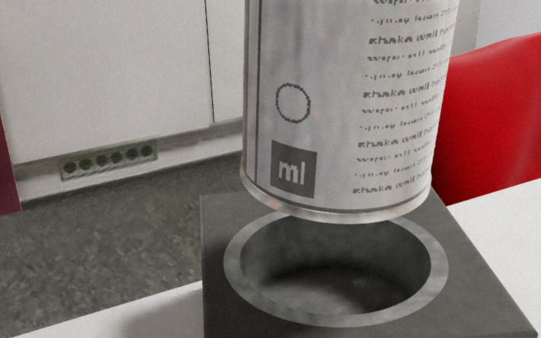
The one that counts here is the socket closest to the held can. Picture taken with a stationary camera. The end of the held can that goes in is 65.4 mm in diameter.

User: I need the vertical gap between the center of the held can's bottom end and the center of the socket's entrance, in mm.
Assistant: 33.5
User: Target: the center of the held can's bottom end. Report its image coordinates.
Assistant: (334, 173)
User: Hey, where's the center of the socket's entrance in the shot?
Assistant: (333, 256)
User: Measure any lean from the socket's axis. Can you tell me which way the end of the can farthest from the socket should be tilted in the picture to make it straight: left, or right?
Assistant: Left
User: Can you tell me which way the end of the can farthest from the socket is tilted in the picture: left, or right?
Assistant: Right
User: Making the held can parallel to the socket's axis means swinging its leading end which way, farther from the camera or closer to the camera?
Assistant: closer
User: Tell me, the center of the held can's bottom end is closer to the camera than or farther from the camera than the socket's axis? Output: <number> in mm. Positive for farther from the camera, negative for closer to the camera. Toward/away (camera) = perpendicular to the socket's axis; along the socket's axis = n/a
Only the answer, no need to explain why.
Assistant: 0.8
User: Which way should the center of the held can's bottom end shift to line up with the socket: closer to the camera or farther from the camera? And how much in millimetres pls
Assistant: 0.8 mm closer
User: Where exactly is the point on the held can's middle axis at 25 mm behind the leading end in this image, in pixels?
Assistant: (340, 106)
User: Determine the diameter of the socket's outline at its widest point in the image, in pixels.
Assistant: 191
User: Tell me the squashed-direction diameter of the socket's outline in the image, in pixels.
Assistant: 105
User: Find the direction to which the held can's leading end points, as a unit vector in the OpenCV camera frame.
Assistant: [-0.02, 0.88, 0.48]
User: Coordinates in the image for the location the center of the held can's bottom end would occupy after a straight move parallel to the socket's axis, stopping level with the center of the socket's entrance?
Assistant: (332, 255)
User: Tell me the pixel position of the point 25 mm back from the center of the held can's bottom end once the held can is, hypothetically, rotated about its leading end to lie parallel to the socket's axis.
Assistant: (334, 105)
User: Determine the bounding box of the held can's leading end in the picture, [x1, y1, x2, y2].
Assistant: [240, 134, 430, 224]
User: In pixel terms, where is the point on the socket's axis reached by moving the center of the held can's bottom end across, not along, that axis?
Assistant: (335, 174)
